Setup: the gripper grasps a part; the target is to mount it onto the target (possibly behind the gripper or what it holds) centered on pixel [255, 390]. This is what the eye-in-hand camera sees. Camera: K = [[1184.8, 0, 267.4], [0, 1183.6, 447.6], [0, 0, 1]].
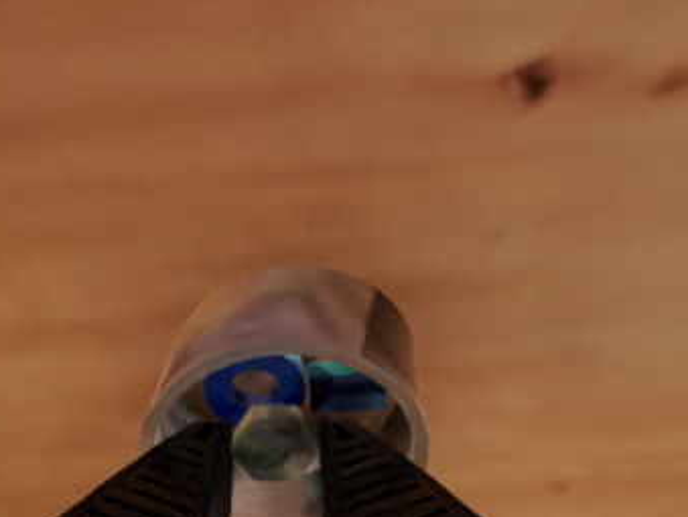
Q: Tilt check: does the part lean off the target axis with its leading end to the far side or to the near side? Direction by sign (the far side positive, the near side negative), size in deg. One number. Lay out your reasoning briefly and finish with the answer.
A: If it were straight, the part would be seen about 40° from end-on
It's seen about 44° from end-on
Its back end leans 44 - 40 = 4° to the far side, so its leading end points to the near side
Answer: -4

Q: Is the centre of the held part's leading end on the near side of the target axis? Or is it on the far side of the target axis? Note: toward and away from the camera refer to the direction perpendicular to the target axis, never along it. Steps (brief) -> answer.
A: Leading end at (275, 432), target at (255, 390)
Gap along the axis ≈ 7.0 mm
Pushed straight on, it lands at (275, 403)
Its miss has a component of 12.3 px to the far side
Scale that way ≈ 5.05 px/mm
Offset = 12.3 / 5.05 = 2.4 mm
Answer: Far side

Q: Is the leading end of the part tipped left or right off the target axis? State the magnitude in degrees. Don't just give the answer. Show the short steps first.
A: Leading end at (275, 432)
10 mm back along its center line: (273, 479)
If it were straight, that would be at (274, 475)
The difference has a component of 1.2 px left
At about 6.85 px/mm, that's 1.2 / 6.85 = 0.2 mm
Its back end leans asin(0.2 / 10) = 1° that way, so its leading end points right
Answer: Right, 1 degree
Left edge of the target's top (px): (203, 389)
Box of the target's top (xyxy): [204, 349, 306, 429]
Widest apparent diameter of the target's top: 102 px
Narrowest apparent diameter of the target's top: 81 px
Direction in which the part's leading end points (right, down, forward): [0.03, -0.71, 0.70]
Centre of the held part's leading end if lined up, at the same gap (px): (254, 419)
